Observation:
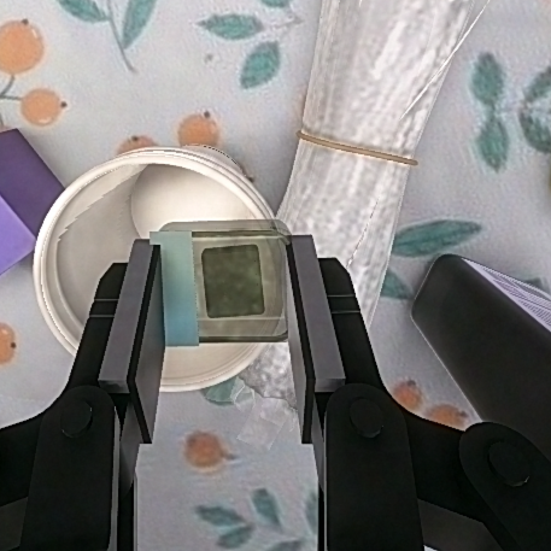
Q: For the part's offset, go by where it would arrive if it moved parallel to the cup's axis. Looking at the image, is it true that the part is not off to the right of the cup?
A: No
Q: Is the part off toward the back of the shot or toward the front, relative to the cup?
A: Toward the front
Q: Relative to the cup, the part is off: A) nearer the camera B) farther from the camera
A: A
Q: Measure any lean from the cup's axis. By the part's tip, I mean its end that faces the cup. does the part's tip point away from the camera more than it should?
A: yes
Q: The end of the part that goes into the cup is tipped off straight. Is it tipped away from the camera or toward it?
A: away
